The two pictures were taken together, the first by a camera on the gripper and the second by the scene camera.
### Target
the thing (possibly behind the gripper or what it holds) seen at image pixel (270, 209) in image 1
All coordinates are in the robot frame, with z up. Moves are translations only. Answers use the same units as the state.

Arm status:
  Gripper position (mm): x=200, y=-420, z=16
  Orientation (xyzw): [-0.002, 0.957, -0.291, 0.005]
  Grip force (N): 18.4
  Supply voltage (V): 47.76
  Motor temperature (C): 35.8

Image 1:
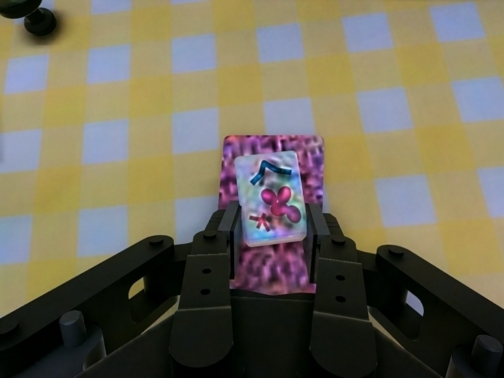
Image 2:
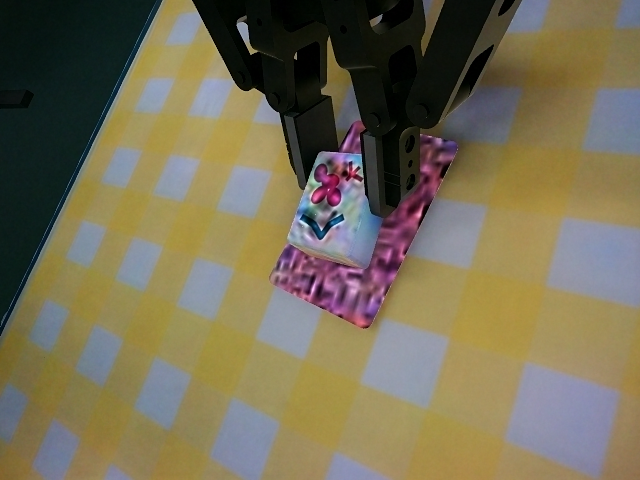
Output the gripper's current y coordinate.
-420 mm
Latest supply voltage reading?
47.76 V
